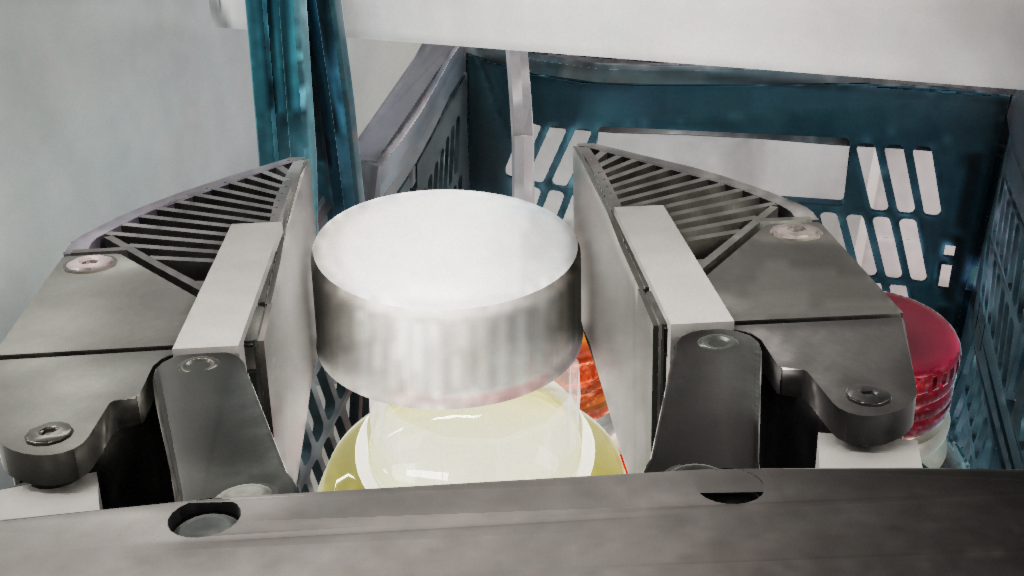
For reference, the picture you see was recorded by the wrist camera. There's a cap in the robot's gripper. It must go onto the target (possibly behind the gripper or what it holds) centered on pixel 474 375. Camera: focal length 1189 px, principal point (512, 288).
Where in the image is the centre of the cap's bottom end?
(449, 336)
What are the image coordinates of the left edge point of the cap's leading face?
(314, 340)
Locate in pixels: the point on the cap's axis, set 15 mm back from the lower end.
(446, 246)
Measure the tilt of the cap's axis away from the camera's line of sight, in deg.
60 degrees
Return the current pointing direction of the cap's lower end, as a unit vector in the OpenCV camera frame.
[0.00, 0.89, 0.46]
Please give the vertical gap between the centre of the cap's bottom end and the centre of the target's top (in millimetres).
11.7 mm
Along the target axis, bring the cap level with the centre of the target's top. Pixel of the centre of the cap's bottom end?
(450, 398)
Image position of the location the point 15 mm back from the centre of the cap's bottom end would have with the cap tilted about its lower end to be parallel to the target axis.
(447, 251)
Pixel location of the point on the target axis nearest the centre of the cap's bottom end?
(473, 314)
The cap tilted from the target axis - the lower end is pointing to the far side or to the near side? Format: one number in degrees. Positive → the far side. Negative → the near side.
-6
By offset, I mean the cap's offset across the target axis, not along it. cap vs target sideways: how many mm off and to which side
3.7 mm, left
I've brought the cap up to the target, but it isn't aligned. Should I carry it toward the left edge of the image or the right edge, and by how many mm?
The right edge, 3.7 mm
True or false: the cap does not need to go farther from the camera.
False
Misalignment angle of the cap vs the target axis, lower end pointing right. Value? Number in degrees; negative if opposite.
0
